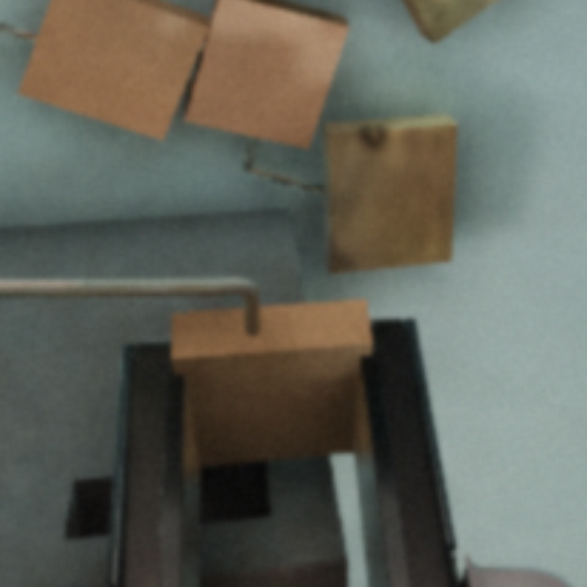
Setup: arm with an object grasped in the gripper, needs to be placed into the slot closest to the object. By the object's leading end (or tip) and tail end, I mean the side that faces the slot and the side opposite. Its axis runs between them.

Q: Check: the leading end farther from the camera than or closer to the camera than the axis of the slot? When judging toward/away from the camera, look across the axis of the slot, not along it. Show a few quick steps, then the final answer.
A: Leading end at [275, 437], slot at [170, 498]
Gap along the axis ≈ 6.5 mm
Pushed straight in, it lands at [276, 477]
Its miss has a component of 7.2 px farther from the camera
Scale that way ≈ 6.31 px/mm
Offset = 7.2 / 6.31 = 1.1 mm
=> Farther
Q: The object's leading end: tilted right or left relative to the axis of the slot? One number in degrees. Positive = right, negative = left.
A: 2
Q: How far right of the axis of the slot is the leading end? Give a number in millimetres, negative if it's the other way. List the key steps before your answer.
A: Leading end at [275, 437], slot at [170, 498]
Gap along the axis ≈ 6.5 mm
Pushed straight in, it lands at [276, 477]
Its miss has a component of 107.2 px right
Scale that way ≈ 8.12 px/mm
Offset = 107.2 / 8.12 = 13.2 mm
=> 13.2
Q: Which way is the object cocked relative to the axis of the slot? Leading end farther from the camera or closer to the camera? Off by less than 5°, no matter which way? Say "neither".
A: Farther
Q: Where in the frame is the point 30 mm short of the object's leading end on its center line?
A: [270, 299]
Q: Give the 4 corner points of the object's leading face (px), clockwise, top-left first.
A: [190, 424], [356, 409], [361, 451], [189, 467]
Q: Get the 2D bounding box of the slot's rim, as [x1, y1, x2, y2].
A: [63, 460, 272, 540]
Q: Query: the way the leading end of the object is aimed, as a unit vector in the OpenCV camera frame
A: [-0.04, 0.74, 0.67]
